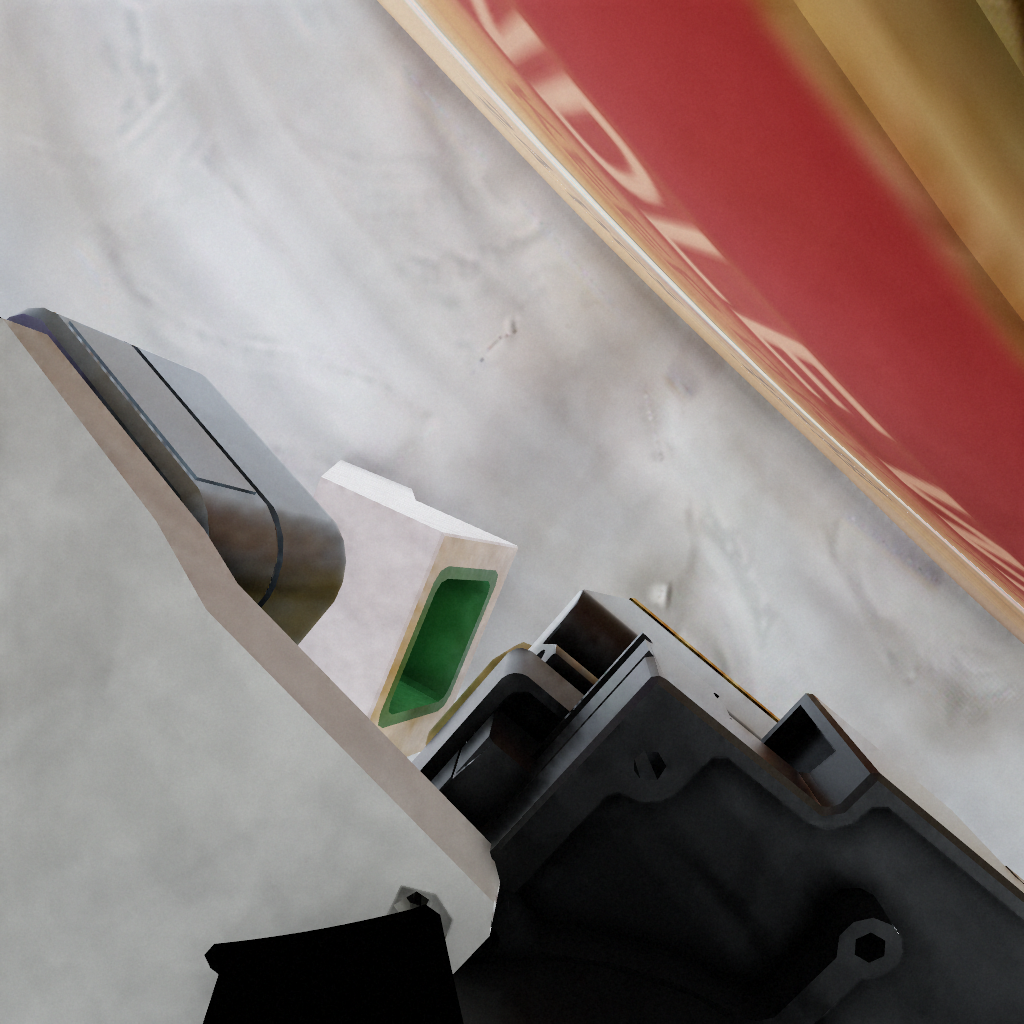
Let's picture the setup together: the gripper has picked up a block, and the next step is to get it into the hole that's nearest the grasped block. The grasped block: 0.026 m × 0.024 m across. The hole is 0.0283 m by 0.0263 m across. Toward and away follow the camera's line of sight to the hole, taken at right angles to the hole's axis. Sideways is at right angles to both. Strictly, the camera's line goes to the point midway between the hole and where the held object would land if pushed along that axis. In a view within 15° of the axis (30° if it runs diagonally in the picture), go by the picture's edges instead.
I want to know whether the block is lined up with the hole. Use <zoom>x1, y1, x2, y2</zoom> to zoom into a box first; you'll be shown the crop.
<zoom>300, 510, 610, 820</zoom>
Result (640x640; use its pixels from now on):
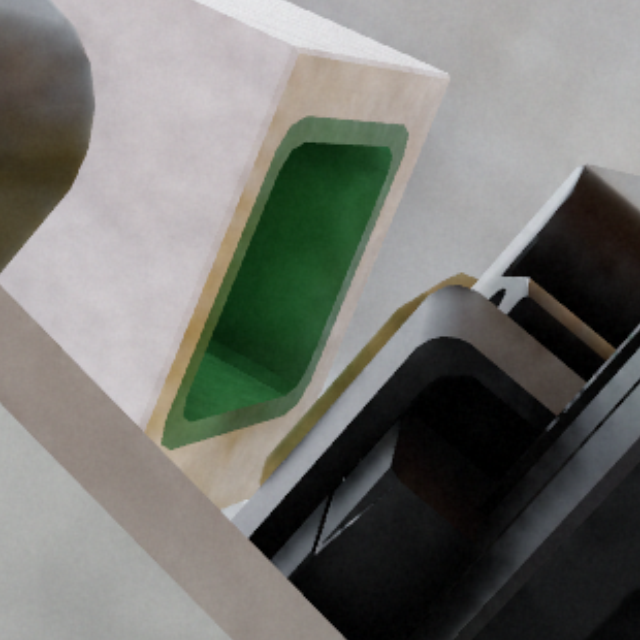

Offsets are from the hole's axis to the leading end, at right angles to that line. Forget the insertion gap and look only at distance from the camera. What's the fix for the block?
Move it toward the camera.

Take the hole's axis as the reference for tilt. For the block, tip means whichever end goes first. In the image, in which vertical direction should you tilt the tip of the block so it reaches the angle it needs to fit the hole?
Down

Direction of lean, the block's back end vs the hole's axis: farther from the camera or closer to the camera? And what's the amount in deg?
Farther, 13°
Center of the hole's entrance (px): [294, 276]
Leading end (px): [357, 365]
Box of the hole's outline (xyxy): [174, 141, 398, 426]
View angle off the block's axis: 86°
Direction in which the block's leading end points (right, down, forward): [-0.73, -0.66, 0.19]
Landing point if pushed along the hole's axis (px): [301, 335]
